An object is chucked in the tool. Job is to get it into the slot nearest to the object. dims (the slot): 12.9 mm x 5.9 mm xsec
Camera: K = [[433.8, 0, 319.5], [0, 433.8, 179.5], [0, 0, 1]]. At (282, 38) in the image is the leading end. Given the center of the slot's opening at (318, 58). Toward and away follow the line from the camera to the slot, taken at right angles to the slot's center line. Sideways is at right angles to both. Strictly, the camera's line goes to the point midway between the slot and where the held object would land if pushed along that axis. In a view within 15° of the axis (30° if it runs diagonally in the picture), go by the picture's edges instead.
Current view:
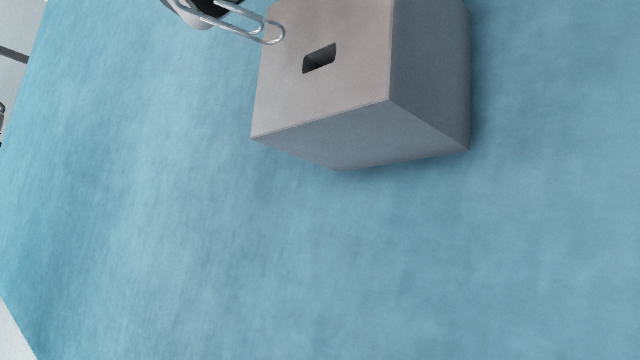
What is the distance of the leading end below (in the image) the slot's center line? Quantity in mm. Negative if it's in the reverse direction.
0.5

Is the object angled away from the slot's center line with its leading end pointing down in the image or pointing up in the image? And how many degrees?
7.7° up

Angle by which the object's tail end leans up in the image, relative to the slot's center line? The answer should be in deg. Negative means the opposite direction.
-7.7

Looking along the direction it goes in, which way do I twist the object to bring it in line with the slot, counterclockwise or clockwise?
Twist it 15.2° clockwise.

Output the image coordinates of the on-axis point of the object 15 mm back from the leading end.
(230, 17)

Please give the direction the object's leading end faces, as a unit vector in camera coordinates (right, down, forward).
[0.75, 0.13, 0.64]

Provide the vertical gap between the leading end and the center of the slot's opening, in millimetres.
12.7

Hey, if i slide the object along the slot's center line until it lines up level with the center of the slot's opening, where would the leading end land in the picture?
(317, 60)
